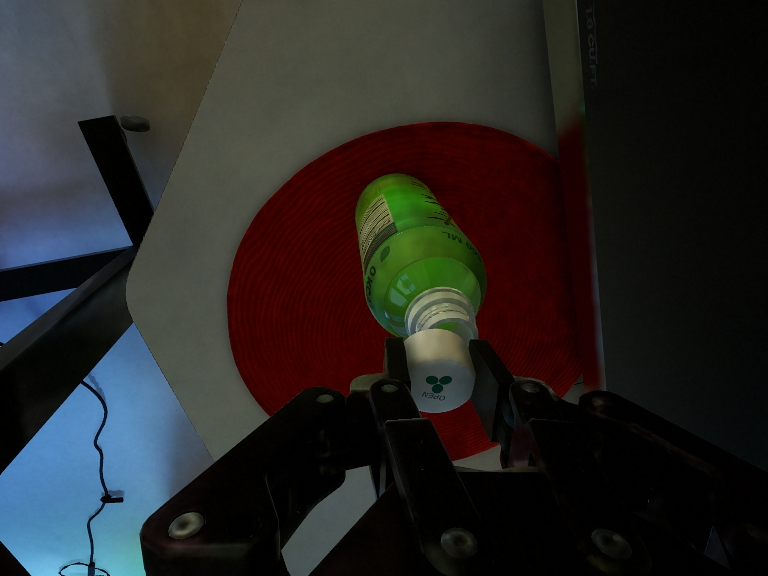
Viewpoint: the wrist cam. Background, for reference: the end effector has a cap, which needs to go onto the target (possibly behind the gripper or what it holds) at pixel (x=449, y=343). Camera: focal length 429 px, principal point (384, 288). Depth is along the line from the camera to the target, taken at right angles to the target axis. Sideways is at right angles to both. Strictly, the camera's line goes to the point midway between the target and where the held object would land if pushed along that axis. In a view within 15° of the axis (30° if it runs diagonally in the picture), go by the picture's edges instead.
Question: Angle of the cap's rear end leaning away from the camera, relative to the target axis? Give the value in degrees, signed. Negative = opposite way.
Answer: 5

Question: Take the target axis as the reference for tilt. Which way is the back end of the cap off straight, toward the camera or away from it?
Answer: Away from the camera, by 5°.

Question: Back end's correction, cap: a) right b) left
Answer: a

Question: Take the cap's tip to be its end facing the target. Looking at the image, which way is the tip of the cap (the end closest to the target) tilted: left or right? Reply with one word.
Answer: right
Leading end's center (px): (432, 356)
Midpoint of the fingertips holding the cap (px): (433, 361)
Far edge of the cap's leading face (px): (442, 381)
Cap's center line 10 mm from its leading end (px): (435, 373)
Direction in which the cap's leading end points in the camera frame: [-0.03, -0.53, 0.85]
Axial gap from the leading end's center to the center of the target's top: 5.5 mm
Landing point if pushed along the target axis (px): (429, 348)
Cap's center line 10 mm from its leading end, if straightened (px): (437, 371)
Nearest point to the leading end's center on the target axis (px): (452, 350)
